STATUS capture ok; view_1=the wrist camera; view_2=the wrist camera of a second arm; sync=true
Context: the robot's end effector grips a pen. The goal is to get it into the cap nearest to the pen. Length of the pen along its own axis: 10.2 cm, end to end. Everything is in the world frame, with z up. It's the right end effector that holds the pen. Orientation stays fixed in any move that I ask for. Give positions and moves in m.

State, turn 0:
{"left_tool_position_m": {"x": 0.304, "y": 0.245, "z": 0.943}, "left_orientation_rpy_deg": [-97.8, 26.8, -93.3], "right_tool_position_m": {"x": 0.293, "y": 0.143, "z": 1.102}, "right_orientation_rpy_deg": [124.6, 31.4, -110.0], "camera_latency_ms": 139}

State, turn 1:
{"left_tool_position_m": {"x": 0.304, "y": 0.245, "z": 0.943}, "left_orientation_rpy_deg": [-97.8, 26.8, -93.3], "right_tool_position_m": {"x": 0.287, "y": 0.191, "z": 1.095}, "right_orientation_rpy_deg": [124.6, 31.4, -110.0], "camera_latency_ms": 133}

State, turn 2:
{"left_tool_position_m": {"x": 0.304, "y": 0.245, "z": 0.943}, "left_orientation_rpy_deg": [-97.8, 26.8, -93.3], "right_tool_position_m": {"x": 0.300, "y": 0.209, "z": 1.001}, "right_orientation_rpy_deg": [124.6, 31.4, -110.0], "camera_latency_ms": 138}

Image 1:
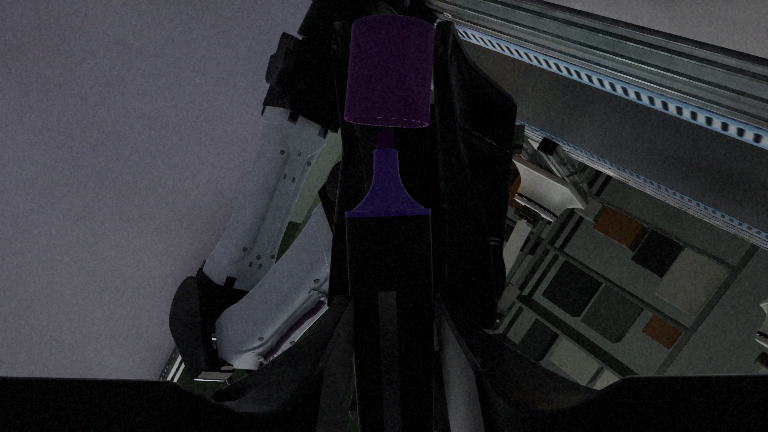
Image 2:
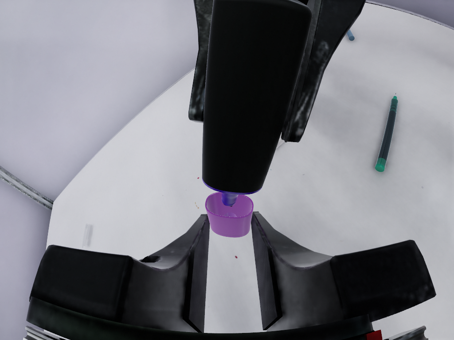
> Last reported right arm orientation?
[124.6, 31.4, -110.0]
